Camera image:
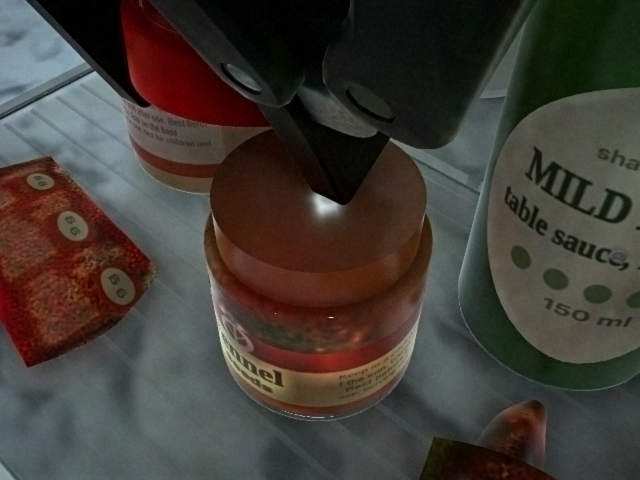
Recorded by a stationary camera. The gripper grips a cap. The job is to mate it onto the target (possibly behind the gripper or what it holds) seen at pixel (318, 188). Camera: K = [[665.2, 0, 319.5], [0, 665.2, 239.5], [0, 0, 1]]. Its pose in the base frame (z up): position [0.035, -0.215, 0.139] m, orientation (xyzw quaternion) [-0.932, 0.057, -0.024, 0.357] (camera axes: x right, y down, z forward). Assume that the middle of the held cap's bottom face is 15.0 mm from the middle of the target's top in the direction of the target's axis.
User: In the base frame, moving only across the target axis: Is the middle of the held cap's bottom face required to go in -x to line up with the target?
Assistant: no
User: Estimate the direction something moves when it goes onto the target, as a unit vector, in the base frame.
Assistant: [0.00, 0.00, -1.00]
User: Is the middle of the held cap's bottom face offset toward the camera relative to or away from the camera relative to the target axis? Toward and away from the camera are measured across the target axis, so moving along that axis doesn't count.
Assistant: away
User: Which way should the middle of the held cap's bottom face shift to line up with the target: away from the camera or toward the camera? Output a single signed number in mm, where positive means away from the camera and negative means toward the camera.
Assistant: -17.5
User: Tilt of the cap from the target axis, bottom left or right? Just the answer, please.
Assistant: left
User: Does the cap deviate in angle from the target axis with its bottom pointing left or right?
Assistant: left
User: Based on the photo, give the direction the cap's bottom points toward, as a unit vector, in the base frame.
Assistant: [-0.04, -0.13, -0.99]
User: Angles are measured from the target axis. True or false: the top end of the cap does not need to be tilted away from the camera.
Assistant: True
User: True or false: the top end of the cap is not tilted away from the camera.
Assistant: False
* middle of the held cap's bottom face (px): (254,65)
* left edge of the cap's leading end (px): (131,66)
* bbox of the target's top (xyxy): [209, 121, 426, 273]
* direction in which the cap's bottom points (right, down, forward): [-0.02, 0.76, 0.65]
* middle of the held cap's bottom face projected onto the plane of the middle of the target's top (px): (259,130)
